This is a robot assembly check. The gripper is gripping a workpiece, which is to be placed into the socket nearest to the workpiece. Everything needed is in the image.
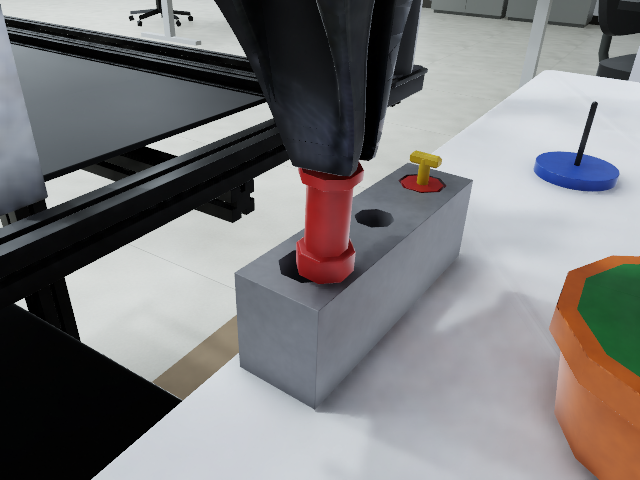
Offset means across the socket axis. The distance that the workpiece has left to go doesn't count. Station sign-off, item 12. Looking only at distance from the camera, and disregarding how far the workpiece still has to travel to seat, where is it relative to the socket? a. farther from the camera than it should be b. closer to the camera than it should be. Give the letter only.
b
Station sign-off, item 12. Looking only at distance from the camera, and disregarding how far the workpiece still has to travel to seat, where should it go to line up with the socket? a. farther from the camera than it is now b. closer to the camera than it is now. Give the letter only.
a
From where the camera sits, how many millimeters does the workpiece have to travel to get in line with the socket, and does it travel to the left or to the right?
5.2 mm, to the left
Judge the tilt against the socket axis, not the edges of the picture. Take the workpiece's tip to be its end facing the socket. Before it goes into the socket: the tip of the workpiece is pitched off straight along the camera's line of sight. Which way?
Away from the lens
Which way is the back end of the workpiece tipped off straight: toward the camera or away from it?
The back end is tipped toward the camera.
